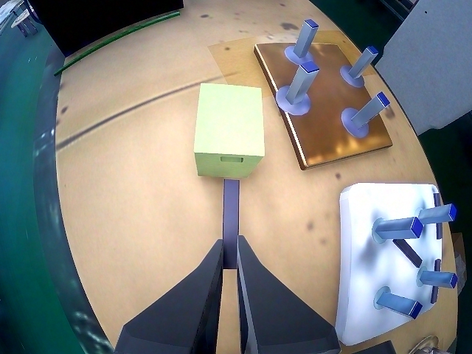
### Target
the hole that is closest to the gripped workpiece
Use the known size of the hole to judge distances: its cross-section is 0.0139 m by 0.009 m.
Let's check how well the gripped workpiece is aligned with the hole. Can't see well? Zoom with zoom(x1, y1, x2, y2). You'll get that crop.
zoom(160, 130, 290, 260)
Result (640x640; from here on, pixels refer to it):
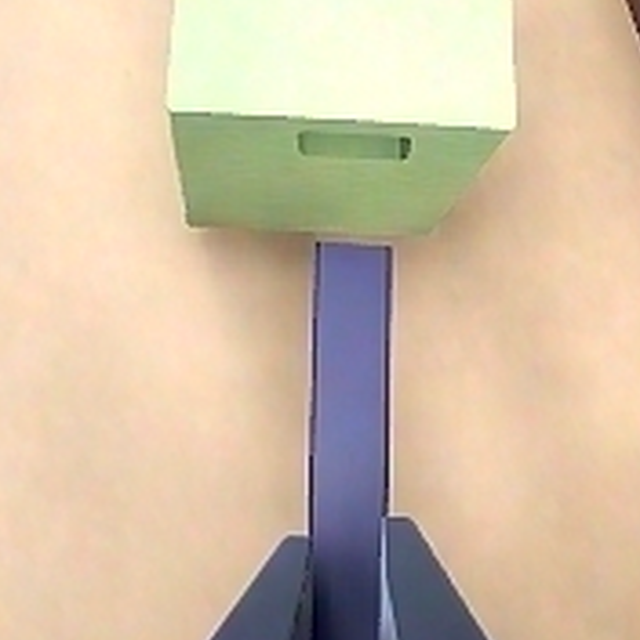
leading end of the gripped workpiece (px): (354, 243)
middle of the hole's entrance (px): (354, 146)
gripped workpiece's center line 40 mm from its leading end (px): (346, 579)
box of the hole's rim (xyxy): [297, 131, 410, 160]
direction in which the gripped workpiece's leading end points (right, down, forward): [0.02, -0.97, 0.25]
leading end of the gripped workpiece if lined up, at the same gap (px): (352, 232)
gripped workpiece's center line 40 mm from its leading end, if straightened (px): (350, 579)
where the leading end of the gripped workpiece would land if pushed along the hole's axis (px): (355, 160)
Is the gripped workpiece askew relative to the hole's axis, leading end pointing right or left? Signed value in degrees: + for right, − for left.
1
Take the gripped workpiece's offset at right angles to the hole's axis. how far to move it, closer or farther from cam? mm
closer, 5 mm
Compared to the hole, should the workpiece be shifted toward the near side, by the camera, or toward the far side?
Toward the near side, 5 mm.
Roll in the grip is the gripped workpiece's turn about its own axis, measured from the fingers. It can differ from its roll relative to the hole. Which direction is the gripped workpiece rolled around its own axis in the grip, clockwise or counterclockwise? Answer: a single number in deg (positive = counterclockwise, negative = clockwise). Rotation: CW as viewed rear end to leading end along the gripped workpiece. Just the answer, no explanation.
-7
